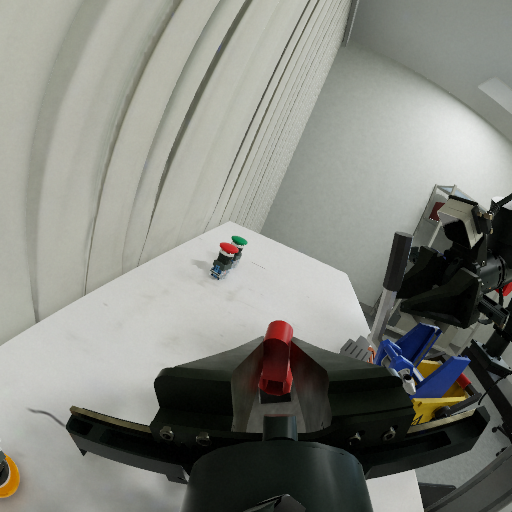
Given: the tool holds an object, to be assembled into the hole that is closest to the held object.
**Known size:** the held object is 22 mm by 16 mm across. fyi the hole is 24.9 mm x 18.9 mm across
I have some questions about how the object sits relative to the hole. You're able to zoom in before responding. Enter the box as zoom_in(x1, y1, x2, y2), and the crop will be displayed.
zoom_in(230, 300, 350, 420)
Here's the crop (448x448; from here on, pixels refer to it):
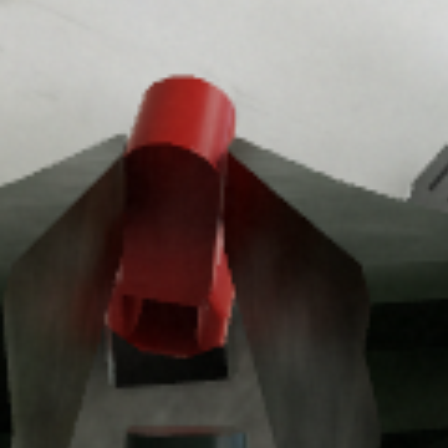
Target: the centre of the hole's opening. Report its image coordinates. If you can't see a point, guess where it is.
[170, 338]
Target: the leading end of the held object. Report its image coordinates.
[171, 325]
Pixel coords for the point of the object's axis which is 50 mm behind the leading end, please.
[179, 148]
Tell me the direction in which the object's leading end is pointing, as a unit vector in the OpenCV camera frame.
[0.02, 0.89, 0.46]
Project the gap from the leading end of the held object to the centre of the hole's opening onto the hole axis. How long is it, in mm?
Hard to tell when looking along the axis: probably 0 to 6 mm. A look from the side would settle it.
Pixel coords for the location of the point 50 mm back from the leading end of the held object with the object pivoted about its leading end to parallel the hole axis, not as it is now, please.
[173, 256]
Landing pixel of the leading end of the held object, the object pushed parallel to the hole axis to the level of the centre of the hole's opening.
[171, 328]
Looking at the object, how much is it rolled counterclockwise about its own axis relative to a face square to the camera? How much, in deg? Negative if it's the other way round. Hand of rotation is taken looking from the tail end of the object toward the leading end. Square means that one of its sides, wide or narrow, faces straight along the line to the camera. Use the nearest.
-9.4
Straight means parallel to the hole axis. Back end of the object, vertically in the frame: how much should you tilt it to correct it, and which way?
22.6°, down
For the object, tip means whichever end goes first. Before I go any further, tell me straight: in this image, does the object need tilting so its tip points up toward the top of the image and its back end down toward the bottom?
Yes
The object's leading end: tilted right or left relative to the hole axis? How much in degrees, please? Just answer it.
Left, 1.8 degrees
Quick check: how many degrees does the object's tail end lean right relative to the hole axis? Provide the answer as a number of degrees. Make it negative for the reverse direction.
1.8
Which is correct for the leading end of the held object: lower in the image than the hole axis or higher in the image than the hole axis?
Higher
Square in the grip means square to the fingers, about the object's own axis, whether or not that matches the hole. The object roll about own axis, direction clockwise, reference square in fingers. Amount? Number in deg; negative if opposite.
11.3
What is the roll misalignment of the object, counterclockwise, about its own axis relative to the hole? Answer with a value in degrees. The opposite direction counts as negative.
-16.3
